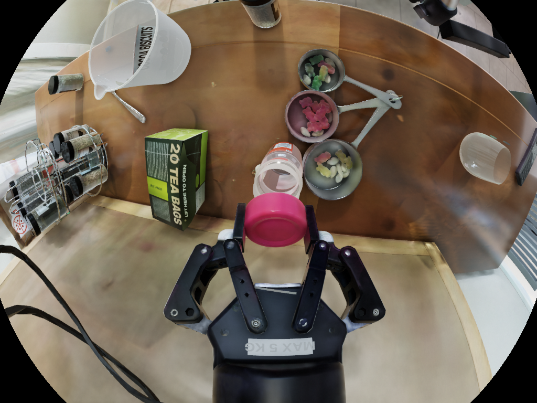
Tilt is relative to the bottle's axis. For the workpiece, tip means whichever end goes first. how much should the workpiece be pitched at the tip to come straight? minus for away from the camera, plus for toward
-19°
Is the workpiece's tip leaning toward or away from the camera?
It's leaning toward the camera.
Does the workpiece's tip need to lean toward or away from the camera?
It needs to lean away from the camera.
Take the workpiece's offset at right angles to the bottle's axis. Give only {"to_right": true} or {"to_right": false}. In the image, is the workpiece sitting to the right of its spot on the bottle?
{"to_right": true}
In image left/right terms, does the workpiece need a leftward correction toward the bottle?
Yes
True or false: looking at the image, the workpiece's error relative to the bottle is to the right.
True
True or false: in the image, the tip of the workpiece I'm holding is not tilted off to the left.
False
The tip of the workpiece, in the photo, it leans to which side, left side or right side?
left
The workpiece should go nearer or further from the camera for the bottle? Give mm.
Nearer, 10 mm.
